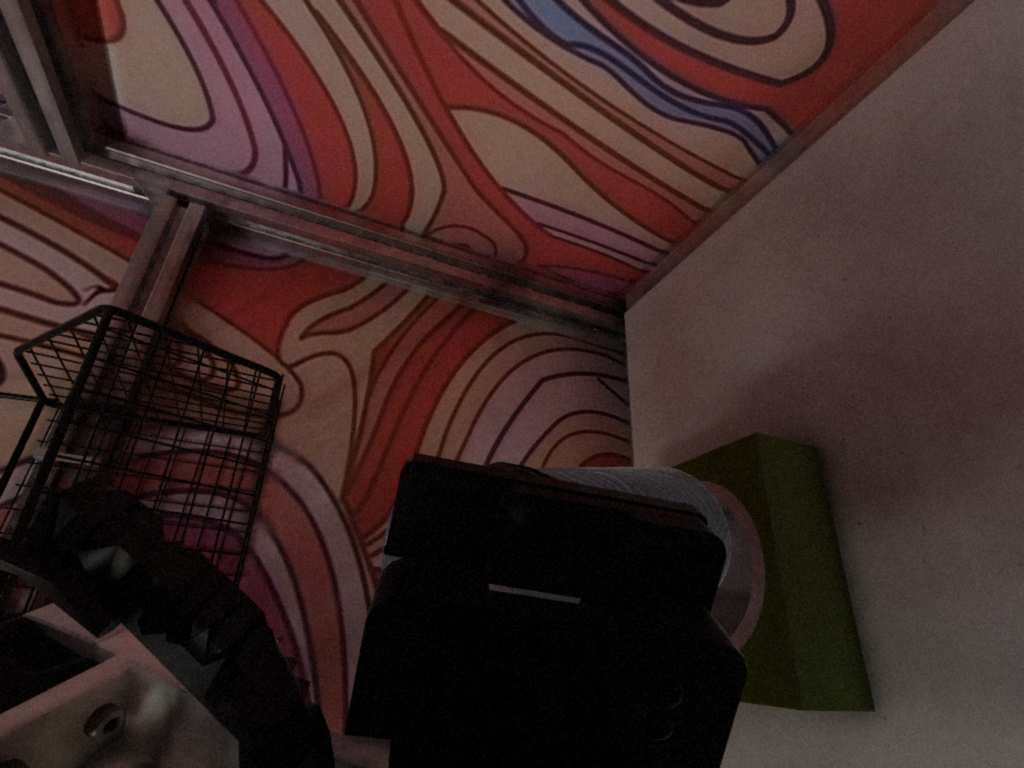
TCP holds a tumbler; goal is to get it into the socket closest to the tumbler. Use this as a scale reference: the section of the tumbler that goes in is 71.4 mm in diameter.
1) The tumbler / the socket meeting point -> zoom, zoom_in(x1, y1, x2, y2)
zoom_in(490, 350, 820, 680)
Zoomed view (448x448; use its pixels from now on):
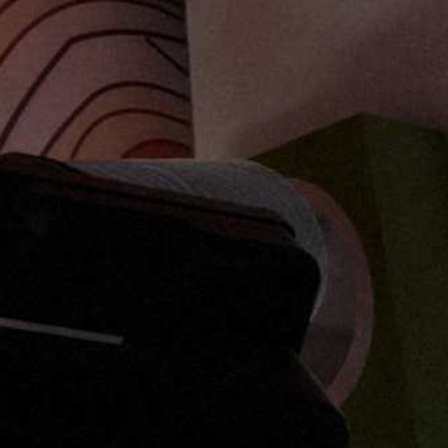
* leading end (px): [242, 248]
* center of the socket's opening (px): [280, 293]
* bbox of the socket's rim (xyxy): [220, 196, 356, 401]
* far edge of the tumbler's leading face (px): [170, 247]
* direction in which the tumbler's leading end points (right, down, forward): [0.74, 0.04, 0.67]
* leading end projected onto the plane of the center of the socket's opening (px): [282, 254]

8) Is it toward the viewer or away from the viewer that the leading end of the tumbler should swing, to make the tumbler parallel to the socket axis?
toward

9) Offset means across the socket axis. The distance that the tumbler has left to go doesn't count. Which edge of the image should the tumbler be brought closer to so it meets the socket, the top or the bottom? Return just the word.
bottom

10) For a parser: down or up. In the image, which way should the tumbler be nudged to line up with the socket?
down

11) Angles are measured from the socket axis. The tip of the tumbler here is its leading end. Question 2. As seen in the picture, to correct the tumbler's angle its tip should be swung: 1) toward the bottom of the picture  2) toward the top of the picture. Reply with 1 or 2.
1

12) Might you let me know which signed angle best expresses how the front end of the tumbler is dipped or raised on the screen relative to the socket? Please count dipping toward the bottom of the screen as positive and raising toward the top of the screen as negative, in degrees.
-13°
